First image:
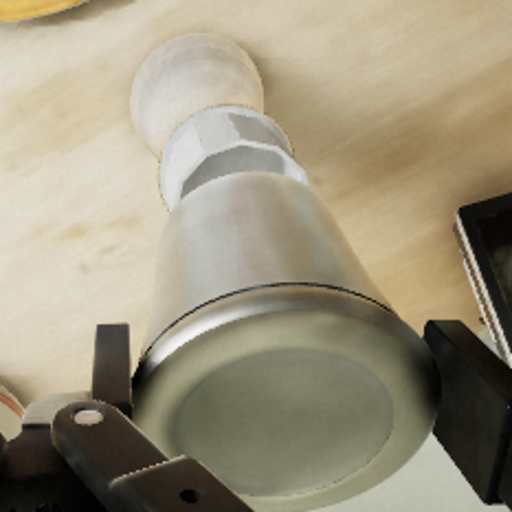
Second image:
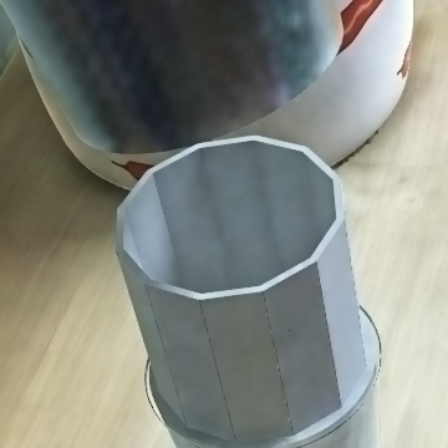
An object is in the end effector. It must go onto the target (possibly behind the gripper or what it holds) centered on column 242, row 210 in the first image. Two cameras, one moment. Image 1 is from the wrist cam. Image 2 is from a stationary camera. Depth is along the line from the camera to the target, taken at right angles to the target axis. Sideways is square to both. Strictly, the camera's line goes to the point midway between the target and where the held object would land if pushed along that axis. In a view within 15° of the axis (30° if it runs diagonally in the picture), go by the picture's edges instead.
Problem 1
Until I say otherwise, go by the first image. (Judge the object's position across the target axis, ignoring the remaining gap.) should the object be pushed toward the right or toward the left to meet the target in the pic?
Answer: toward the right

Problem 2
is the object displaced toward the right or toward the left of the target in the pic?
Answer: toward the left

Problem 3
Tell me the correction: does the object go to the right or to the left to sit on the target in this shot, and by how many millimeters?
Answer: To the right, 3.1 millimeters

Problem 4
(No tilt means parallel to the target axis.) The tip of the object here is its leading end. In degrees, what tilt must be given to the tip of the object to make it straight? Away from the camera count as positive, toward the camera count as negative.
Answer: +13°

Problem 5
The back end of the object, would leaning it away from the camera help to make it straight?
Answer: No

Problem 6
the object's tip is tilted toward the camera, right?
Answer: yes

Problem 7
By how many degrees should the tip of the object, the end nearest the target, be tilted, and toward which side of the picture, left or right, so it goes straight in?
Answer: 6° to the left

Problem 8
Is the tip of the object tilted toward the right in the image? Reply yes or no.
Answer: yes

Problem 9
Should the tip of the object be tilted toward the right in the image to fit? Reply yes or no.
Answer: no
